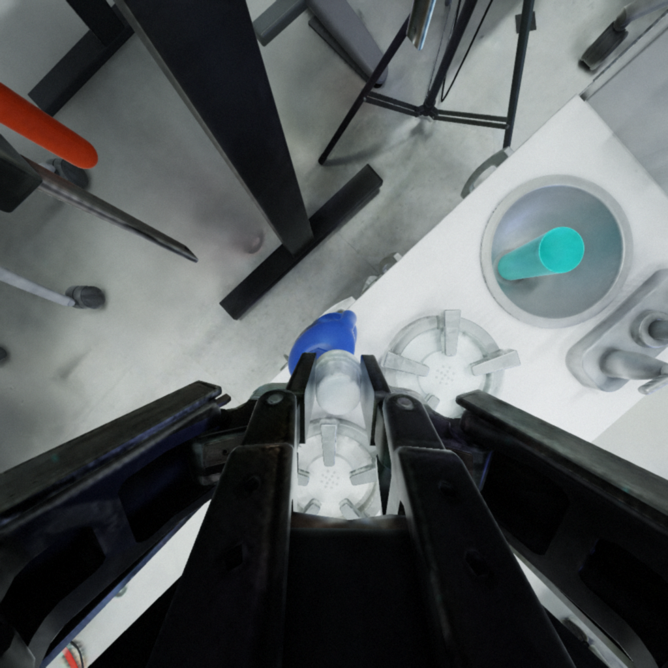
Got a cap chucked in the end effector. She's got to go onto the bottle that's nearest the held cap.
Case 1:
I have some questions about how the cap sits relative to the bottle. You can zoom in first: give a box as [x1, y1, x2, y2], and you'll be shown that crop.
[270, 300, 400, 430]
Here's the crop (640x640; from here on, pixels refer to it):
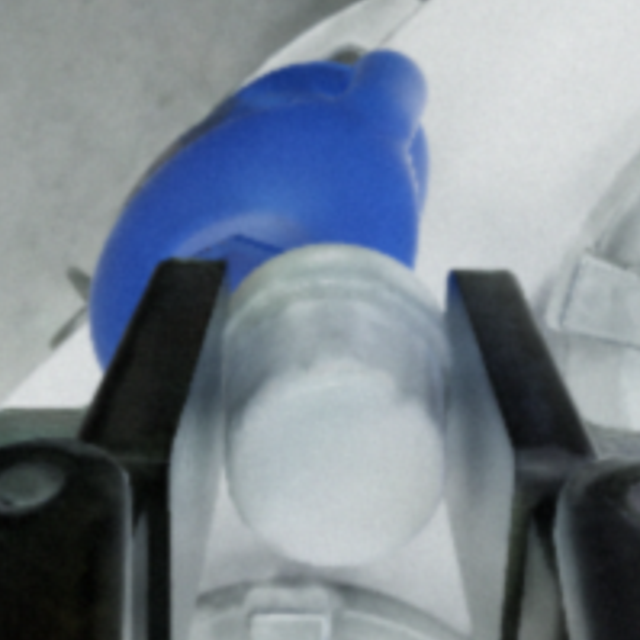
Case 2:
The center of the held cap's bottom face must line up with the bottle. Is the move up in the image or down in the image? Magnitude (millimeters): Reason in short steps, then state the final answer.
Leading end at (332, 350), bottle at (238, 317)
Gap along the axis ≈ 22.4 mm
Pushed straight on, it lands at (330, 312)
Its miss has a component of 5.5 px up in the image
Scale that way ≈ 7.89 px/mm
Offset = 5.5 / 7.89 = 0.7 mm
Answer: down, 0.7 mm
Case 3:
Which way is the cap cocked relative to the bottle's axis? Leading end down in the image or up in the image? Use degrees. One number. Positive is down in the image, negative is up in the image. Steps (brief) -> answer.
Leading end at (332, 350)
20 mm back along its center line: (336, 453)
If it were straight, that would be at (335, 400)
The difference has a component of 54.9 px down in the image
At about 11.37 px/mm, that's 54.9 / 11.37 = 4.8 mm
Its back end leans asin(4.8 / 20) = 14° that way, so its leading end points up in the image
Answer: -14
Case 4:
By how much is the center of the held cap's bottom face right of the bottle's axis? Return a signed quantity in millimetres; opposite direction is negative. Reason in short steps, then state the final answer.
Leading end at (332, 350), bottle at (238, 317)
Gap along the axis ≈ 22.4 mm
Pushed straight on, it lands at (330, 312)
Its miss has a component of 92.3 px right
Scale that way ≈ 7.95 px/mm
Offset = 92.3 / 7.95 = 11.6 mm
Answer: +11.6
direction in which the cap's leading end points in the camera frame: [0.00, -0.29, 0.96]
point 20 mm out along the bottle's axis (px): (223, 351)
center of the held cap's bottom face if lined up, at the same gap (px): (221, 356)
